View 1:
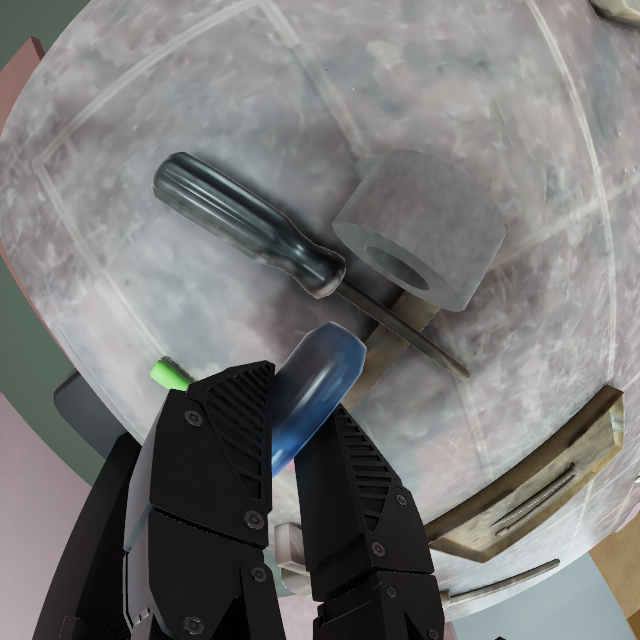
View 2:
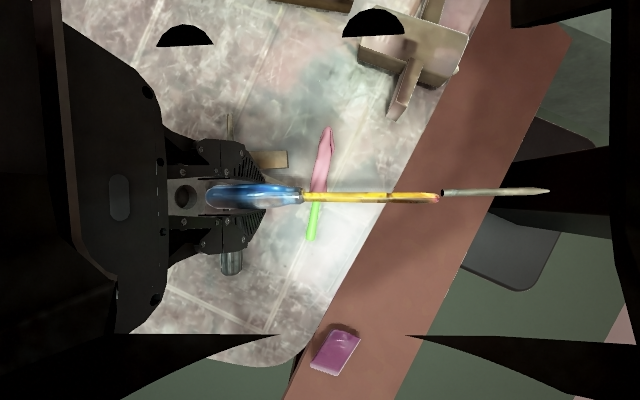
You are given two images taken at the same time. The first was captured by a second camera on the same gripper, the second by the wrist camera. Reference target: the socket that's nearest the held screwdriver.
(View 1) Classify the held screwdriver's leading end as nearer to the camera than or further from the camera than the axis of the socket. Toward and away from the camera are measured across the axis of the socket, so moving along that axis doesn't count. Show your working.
View 1: leading end at [350, 331], socket at [396, 268]
View 2: leading end at [209, 197], socket at [186, 197]
Let g be the gap along the axis, d the offset away from view 1's camera, and s the offset to the right in view 1
s ≈ -1.2 mm
In view 1 it looks 26.0 mm out along the axis: 0.98 g + 0.21 d = 26.0
In view 2 it looks 19.0 mm out along the axis: 0.64 g + 0.7 d - 0.31 s = 19.0
Solving: g = 25.9 mm, d = 2.9 mm
Final answer: Further
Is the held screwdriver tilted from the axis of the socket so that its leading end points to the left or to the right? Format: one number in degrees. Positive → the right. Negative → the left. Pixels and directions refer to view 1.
3
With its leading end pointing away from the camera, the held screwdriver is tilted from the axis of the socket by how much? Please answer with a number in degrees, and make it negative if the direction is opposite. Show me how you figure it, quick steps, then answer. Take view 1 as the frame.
If it were straight, the held screwdriver would be seen about 91° from end-on
It's seen about 100° from end-on
Its back end leans 100 - 91 = 9° further from the camera, so its leading end points nearer to the camera
Final answer: -9
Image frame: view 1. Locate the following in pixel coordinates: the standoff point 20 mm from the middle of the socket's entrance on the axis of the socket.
[363, 318]
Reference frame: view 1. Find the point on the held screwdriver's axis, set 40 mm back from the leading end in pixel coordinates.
[285, 416]
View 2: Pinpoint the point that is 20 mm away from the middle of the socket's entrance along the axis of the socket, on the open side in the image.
[202, 197]
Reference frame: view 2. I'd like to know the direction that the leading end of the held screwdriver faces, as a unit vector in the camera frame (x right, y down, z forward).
[-0.99, 0.01, 0.13]
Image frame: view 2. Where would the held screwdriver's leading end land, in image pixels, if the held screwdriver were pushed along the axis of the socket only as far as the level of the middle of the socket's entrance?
[189, 197]
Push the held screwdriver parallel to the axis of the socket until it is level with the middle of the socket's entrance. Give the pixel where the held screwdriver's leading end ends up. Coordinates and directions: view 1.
[392, 268]
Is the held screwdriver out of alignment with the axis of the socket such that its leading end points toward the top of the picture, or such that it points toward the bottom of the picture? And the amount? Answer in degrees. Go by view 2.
Down, 1°
